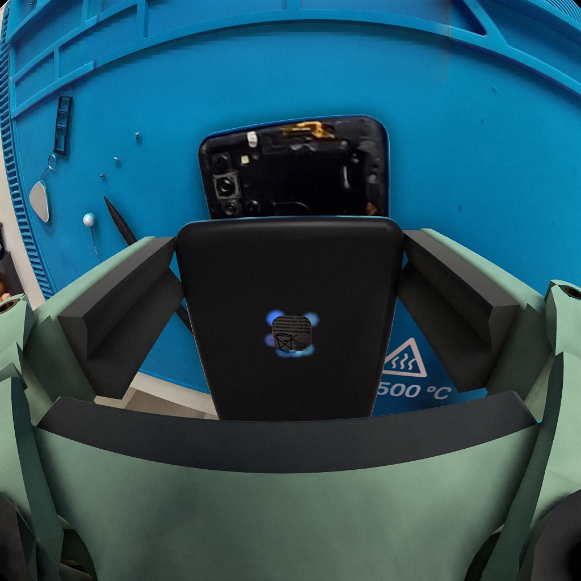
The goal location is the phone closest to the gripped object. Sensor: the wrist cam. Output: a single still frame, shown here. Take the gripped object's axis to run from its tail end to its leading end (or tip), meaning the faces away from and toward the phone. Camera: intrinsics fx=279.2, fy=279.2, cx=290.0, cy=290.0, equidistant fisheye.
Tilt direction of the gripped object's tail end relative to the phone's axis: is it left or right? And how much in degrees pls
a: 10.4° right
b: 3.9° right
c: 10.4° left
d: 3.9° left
a

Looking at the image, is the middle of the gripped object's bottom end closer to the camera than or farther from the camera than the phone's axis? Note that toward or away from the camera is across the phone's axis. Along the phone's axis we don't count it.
farther

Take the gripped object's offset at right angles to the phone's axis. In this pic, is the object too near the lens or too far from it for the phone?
Too far

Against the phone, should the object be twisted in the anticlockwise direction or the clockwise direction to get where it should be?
anticlockwise

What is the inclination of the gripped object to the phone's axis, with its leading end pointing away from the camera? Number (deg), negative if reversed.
8.6

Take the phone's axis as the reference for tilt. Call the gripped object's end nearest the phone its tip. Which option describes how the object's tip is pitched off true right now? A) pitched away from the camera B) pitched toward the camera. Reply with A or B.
A

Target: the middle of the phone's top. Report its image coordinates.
[302, 308]

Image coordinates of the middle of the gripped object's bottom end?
[294, 403]

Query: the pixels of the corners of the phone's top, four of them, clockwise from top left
[195, 140], [381, 118], [367, 411], [260, 401]

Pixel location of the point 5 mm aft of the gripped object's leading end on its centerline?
[294, 412]

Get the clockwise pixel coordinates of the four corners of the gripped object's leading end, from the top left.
[172, 222], [405, 215], [353, 476], [241, 477]

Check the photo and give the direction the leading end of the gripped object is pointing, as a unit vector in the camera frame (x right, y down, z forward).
[0.01, -0.44, 0.90]

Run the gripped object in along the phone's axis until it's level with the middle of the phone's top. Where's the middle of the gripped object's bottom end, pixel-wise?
[307, 352]
